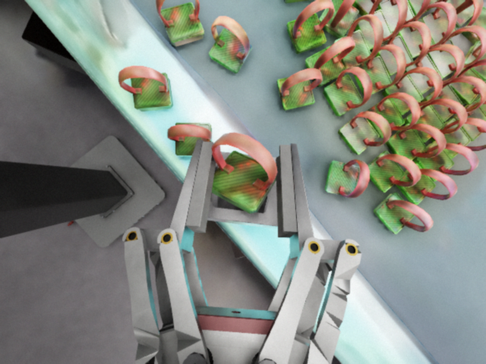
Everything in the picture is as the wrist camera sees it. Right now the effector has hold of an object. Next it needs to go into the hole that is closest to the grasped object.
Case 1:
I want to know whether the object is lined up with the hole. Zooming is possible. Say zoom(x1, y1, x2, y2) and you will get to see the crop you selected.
zoom(160, 110, 290, 240)
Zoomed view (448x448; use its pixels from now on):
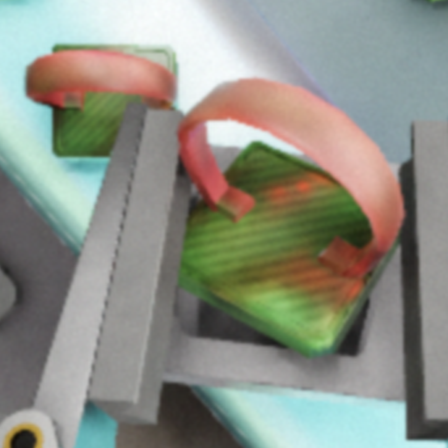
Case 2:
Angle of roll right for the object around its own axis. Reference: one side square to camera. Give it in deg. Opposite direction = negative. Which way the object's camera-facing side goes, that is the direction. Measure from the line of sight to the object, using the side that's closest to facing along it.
-31
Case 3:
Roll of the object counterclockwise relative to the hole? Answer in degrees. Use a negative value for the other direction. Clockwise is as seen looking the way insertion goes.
-24
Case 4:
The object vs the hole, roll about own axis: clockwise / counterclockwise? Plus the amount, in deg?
Clockwise, 24 degrees
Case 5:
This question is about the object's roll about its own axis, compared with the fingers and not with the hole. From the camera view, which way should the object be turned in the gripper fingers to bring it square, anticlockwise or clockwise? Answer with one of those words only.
anticlockwise
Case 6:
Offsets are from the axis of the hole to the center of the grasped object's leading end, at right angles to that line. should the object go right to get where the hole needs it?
no
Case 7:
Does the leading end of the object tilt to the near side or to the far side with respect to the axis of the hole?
Near side
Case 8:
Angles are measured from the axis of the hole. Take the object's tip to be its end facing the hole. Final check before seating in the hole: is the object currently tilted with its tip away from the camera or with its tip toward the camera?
It is tilted with its tip 16° toward the camera.
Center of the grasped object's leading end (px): [285, 254]
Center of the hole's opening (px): [281, 261]
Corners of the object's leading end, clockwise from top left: [253, 161], [407, 232], [326, 368], [158, 276]
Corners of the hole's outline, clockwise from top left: [195, 172], [389, 193], [375, 359], [166, 333]
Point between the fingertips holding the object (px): [297, 131]
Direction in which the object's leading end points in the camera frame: [0.01, 0.54, 0.84]
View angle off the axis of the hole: 15 degrees
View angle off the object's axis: 32 degrees
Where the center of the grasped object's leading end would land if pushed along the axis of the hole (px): [286, 262]
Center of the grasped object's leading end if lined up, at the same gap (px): [280, 253]
